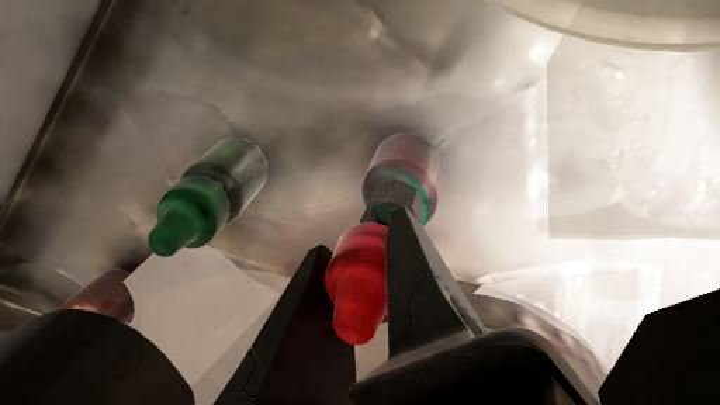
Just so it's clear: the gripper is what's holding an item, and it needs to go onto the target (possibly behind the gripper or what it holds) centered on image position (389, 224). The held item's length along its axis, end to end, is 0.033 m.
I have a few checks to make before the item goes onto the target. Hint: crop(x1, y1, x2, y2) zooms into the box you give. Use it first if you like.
crop(290, 190, 490, 390)
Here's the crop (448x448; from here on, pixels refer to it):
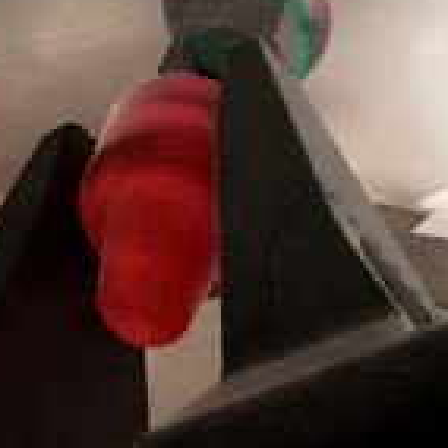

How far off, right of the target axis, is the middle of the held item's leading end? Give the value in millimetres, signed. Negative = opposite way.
0.0

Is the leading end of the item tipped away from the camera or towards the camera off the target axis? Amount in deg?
1 deg towards

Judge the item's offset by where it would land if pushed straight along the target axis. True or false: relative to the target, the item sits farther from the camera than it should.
True

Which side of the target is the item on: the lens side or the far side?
the far side

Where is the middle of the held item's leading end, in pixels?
(194, 153)

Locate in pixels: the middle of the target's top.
(223, 76)

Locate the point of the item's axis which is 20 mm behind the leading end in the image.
(159, 242)

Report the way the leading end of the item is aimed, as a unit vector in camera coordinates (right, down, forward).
[0.21, -0.39, 0.90]

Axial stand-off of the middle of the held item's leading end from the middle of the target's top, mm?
17.3 mm

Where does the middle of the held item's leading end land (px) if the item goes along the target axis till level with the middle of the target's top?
(218, 89)

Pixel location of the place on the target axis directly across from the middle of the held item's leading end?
(199, 139)
